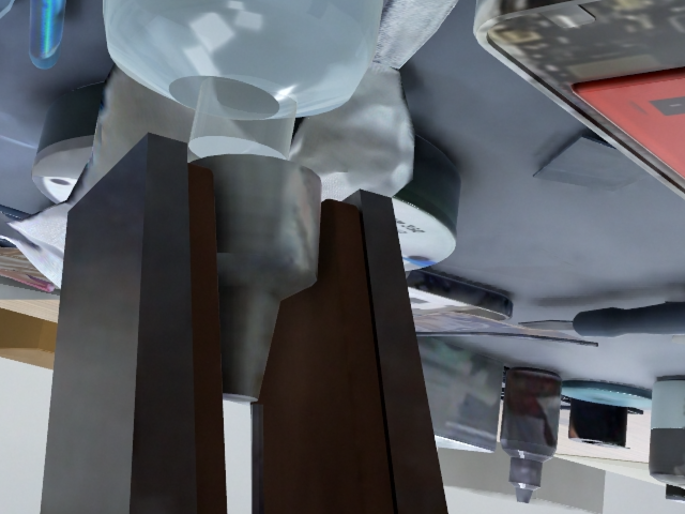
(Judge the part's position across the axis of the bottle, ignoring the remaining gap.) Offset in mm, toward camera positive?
3.9 mm

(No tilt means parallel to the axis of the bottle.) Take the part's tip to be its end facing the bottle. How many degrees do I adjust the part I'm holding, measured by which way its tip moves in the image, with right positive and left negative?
5°

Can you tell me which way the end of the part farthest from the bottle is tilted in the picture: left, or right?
Right

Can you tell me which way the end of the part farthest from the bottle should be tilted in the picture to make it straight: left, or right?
Left

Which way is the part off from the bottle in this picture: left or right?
right

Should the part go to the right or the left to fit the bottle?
It should go to the left.

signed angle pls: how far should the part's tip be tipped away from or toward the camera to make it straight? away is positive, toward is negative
-4°
